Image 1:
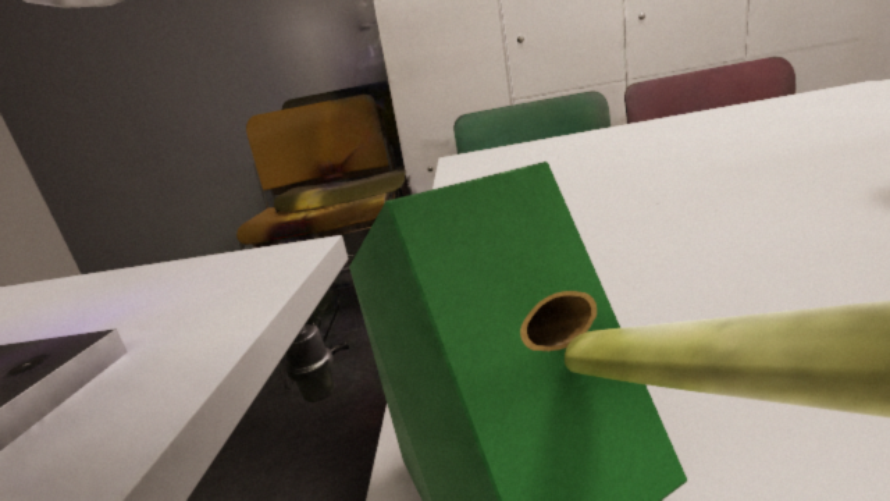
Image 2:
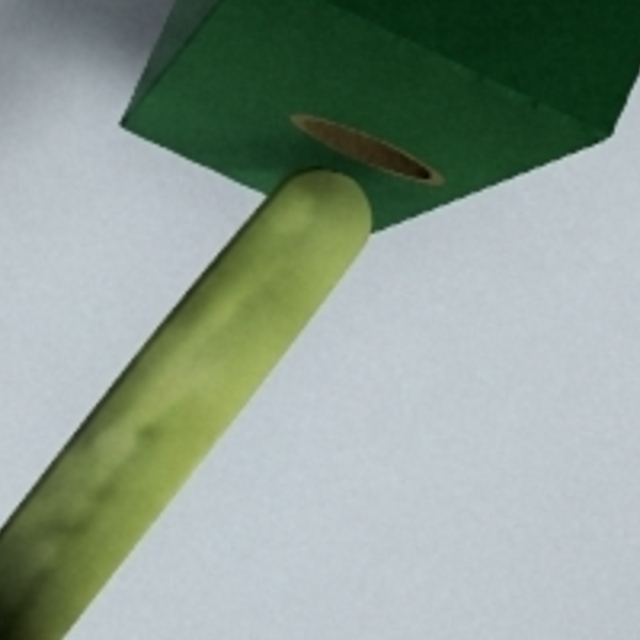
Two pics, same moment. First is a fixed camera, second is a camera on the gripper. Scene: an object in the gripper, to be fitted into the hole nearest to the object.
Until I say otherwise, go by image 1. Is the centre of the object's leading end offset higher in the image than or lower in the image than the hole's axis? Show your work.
Leading end at [587, 350], hole at [560, 320]
Gap along the axis ≈ 2.9 mm
Pushed straight in, it lands at [577, 351]
Its miss has a component of 33.8 px toward the bottom of the picture
Scale that way ≈ 5.27 px/mm
Offset = 33.8 / 5.27 = 6.4 mm
=> Lower

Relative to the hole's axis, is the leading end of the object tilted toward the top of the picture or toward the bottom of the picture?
Up

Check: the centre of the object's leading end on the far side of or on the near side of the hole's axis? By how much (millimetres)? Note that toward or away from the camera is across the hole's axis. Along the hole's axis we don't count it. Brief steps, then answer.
Image 1: leading end at [587, 350], hole at [560, 320]
Image 2: leading end at [344, 185], hole at [366, 149]
Let g be the gap along the axis, d the offset away from image 1's camera, and s the offset downward in image 1
s ≈ 6.4 mm
In image 1 it looks 3.3 mm out along the axis: 0.57 g + 0.82 d - 0.05 s = 3.3
In image 2 it looks 4.8 mm out along the axis: 0.95 g + 0.13 d + 0.27 s = 4.8
Solving: g = 2.9 mm, d = 2.4 mm
=> Far side, 2.4 mm

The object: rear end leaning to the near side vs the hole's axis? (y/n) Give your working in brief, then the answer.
Leading end at [587, 350]
30 mm back along its center line: [689, 351]
If it were straight, that would be at [735, 336]
The difference has a component of 42.9 px to the near side
At about 5.83 px/mm, that's 42.9 / 5.83 = 7.4 mm
Its rear end leans asin(7.4 / 30) = 14° that way, so its leading end points to the far side
=> Yes
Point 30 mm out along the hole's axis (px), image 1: [688, 292]
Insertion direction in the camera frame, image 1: [-0.33, 0.27, 0.90]
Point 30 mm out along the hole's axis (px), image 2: [261, 384]
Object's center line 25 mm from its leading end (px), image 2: [218, 346]
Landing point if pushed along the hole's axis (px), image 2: [354, 163]

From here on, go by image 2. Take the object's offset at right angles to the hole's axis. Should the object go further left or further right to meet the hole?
right

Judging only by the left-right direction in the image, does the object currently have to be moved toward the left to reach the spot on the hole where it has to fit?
No

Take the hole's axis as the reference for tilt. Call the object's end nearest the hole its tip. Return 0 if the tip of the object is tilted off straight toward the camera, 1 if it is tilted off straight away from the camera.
1

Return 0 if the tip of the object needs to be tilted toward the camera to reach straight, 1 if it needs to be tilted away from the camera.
0
